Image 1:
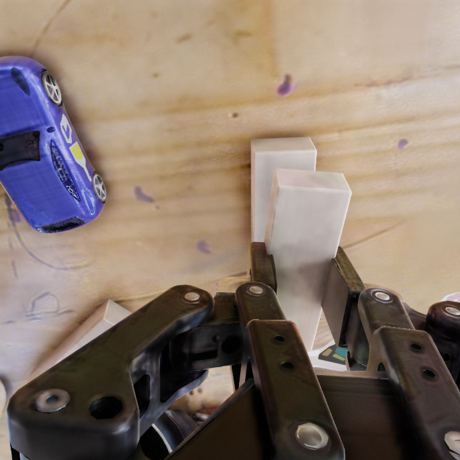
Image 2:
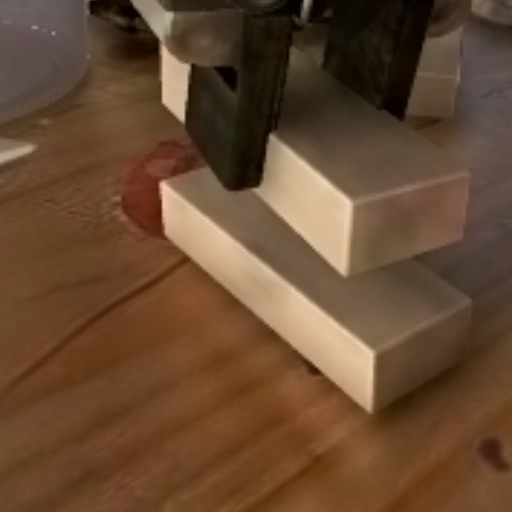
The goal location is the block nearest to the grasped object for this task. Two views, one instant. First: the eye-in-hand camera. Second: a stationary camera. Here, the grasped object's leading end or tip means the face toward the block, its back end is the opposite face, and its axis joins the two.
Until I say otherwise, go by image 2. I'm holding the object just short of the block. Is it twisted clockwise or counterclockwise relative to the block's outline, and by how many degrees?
Clockwise, 6 degrees.

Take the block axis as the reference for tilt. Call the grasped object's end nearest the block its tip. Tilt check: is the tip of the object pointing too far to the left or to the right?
left

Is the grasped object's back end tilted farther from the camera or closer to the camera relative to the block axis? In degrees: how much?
Farther, 1°

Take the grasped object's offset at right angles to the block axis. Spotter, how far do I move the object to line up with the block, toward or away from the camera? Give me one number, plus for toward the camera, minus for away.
-1.1 mm
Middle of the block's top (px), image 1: [282, 233]
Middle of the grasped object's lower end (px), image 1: [292, 256]
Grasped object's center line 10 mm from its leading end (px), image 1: [295, 271]
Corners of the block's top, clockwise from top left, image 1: [252, 152], [318, 150], [305, 298], [252, 300]
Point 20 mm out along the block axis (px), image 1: [289, 261]
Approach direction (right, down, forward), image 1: [-0.04, -0.54, 0.84]
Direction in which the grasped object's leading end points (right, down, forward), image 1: [0.01, -0.54, 0.84]
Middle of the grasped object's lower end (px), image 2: [299, 166]
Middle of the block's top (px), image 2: [306, 235]
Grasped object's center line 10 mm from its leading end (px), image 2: [301, 120]
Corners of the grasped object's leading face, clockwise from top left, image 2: [160, 103], [268, 88], [463, 241], [344, 280]
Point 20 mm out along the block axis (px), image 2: [306, 150]
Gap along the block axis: 16.9 mm
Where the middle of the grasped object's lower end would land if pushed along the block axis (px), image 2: [299, 238]
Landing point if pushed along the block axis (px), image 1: [286, 232]

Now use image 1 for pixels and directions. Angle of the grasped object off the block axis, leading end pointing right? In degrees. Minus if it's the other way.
3

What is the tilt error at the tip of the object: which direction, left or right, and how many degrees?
Right, 3°
